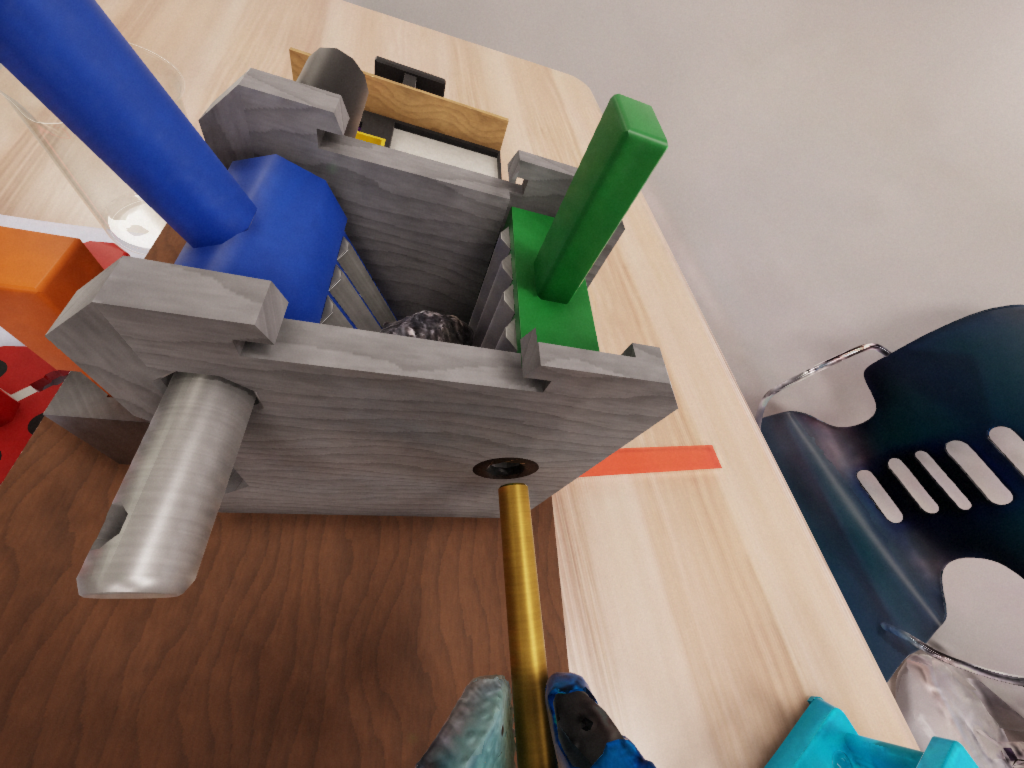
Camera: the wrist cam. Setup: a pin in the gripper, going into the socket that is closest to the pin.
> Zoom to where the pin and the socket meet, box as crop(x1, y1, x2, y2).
crop(430, 420, 610, 600)
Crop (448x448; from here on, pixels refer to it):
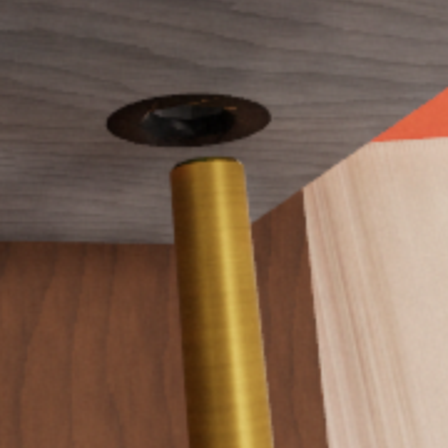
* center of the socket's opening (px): [189, 120]
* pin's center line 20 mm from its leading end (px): [224, 370]
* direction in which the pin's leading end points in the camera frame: [-0.09, -0.88, 0.46]
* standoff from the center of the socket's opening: 4.7 mm
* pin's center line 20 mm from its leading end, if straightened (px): [211, 370]
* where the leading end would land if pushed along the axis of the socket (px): [205, 121]
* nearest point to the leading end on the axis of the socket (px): [190, 163]

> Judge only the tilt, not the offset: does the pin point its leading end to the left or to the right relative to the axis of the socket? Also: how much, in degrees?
left, 4 degrees

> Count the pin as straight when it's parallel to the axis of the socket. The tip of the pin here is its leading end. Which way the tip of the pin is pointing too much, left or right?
It points too much to the left.

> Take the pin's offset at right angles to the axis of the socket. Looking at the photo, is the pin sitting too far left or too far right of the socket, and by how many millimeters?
Too far right, 1.7 mm

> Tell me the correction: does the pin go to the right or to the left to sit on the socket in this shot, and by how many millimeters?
To the left, 1.7 millimeters
